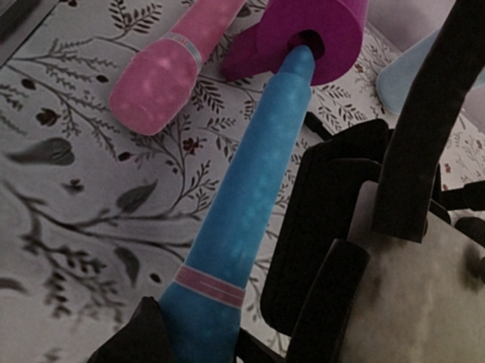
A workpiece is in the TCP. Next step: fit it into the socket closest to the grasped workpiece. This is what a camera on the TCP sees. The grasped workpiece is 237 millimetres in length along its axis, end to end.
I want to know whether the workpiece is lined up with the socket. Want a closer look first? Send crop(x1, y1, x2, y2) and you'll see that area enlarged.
crop(210, 0, 360, 150)
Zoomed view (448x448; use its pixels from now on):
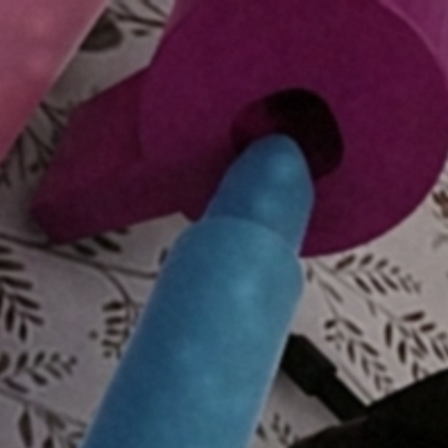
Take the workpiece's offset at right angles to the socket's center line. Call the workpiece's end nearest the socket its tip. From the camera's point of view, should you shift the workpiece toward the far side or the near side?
The near side
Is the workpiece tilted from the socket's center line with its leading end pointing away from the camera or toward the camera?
toward
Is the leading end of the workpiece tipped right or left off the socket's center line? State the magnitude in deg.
right, 4.4°
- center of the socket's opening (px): [286, 142]
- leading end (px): [279, 164]
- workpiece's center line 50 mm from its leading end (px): [217, 318]
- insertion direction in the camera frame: [0.29, -0.88, 0.39]
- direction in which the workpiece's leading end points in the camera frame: [0.36, -0.86, 0.35]
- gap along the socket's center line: 0.004 m
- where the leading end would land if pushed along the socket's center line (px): [282, 151]
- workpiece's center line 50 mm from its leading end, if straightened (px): [235, 319]
